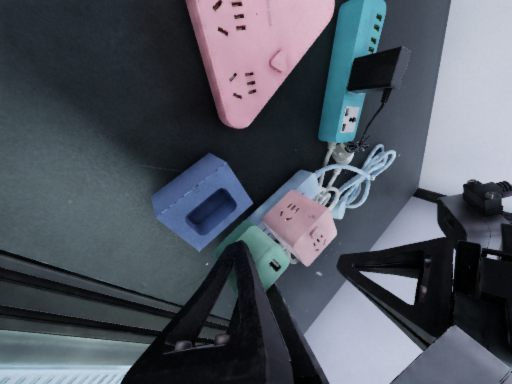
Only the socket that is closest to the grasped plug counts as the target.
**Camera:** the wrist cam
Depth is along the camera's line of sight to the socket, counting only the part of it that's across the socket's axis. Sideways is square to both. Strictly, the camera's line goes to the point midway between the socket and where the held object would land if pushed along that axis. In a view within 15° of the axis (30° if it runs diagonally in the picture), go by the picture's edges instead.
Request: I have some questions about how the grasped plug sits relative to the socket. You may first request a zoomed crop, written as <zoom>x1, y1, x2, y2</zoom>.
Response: <zoom>150, 160, 290, 300</zoom>
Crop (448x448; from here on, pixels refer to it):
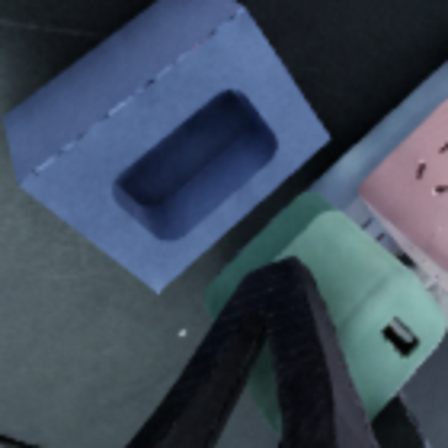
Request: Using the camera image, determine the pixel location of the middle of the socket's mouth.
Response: (201, 167)
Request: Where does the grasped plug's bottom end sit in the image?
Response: (258, 237)
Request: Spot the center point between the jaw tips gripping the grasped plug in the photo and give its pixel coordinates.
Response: (312, 307)
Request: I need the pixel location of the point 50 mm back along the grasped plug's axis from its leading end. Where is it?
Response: (343, 341)
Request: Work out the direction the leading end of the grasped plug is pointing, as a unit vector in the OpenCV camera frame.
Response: [-0.50, -0.26, 0.83]
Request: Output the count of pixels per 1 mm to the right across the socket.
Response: 3.5
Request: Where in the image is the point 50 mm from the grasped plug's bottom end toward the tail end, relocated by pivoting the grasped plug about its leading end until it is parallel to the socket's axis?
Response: (353, 355)
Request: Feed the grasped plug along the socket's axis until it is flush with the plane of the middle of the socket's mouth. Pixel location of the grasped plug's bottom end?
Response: (239, 213)
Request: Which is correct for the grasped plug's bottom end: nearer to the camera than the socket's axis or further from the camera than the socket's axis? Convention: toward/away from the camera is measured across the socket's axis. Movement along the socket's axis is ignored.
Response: further
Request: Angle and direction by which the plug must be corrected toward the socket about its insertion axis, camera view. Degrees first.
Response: 3° clockwise
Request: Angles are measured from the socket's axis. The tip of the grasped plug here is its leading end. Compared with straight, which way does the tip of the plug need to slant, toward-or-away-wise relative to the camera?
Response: Toward the camera
